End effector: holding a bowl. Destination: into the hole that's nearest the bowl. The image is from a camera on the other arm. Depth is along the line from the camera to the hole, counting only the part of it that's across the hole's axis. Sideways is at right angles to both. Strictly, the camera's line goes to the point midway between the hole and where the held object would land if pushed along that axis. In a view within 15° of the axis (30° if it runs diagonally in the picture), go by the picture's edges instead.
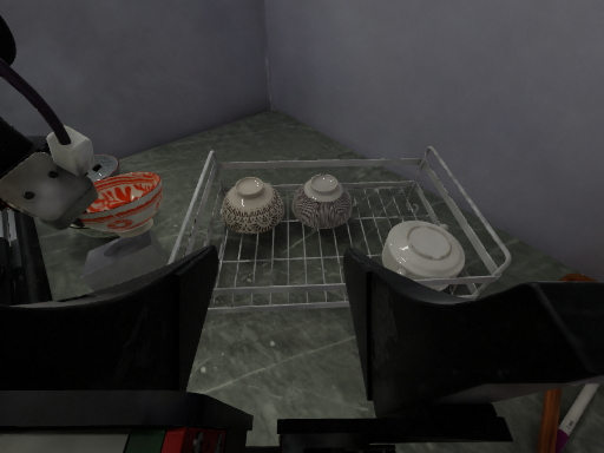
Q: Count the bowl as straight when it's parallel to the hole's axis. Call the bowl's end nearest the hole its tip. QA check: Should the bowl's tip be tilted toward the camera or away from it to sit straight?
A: The tip should be tilted 10° toward the camera.

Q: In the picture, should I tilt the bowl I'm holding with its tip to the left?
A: No

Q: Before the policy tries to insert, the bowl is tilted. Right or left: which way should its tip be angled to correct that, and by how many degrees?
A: Right, 4 degrees

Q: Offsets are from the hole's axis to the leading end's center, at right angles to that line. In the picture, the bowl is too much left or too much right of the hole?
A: Too much right

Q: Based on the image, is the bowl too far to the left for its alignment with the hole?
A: No
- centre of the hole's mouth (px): (122, 245)
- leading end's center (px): (136, 228)
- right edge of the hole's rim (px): (140, 235)
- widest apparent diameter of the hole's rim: 42 px
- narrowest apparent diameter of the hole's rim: 12 px
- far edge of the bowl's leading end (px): (131, 222)
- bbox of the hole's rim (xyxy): [103, 234, 141, 256]
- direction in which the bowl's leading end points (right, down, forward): [0.08, 0.80, 0.59]
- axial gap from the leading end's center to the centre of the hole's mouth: 20.0 mm
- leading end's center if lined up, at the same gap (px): (114, 234)
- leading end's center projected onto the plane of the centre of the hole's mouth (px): (143, 238)
